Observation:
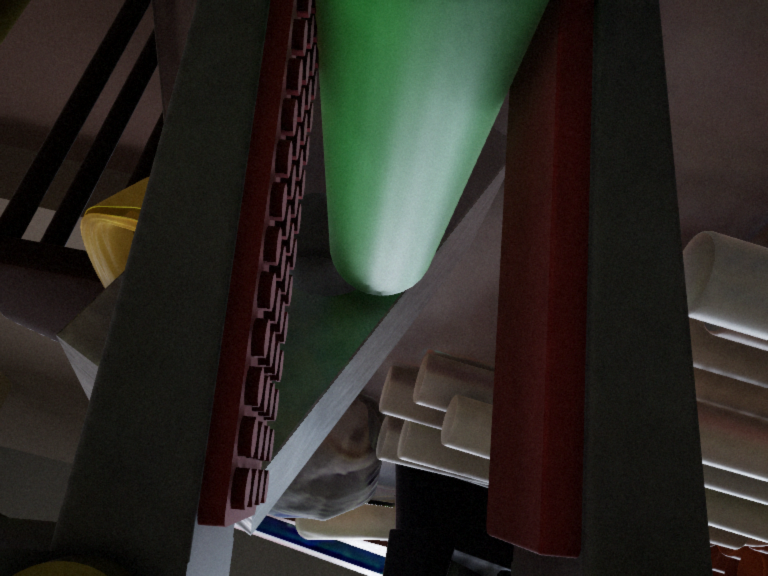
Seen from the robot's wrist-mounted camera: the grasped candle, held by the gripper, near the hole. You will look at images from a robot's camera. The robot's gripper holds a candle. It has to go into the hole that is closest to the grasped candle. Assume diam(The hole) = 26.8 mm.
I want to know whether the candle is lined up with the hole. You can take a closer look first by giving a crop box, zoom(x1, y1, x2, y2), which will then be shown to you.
zoom(210, 0, 650, 440)
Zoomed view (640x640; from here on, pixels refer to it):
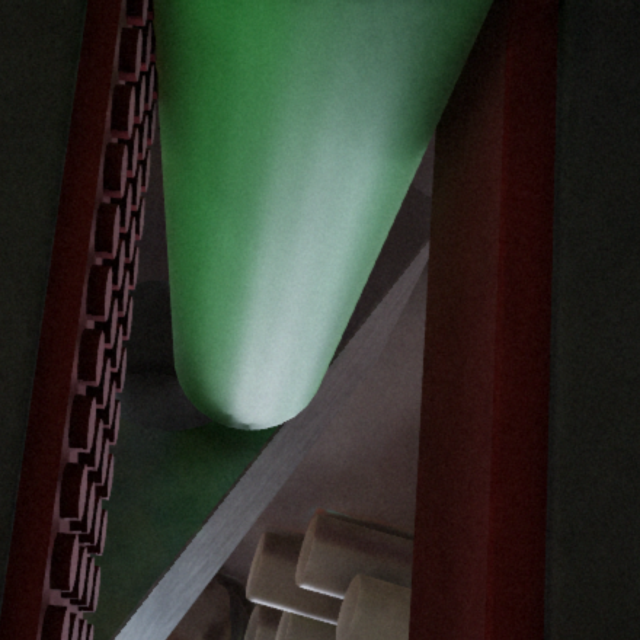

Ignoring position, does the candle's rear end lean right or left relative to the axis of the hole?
left

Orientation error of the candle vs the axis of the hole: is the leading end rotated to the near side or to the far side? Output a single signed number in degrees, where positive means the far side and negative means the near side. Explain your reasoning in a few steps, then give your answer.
If it were straight, the candle would be seen about 33° from end-on
It's seen about 16° from end-on
Its rear end leans 33 - 16 = 17° to the near side, so its leading end points to the far side
Answer: 17

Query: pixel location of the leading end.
[249, 358]

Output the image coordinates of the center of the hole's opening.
[166, 352]

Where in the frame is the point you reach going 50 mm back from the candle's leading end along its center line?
[272, 231]

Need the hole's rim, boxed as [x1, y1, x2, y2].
[78, 280, 252, 430]

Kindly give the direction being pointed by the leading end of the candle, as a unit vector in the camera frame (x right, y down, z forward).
[-0.05, 0.22, 0.97]

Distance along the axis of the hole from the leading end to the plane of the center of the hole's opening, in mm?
3.2 mm

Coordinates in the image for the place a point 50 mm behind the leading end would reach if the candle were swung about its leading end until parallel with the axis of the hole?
[320, 126]

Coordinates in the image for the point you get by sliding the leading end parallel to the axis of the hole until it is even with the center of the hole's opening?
[246, 368]

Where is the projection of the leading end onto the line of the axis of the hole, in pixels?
[168, 341]
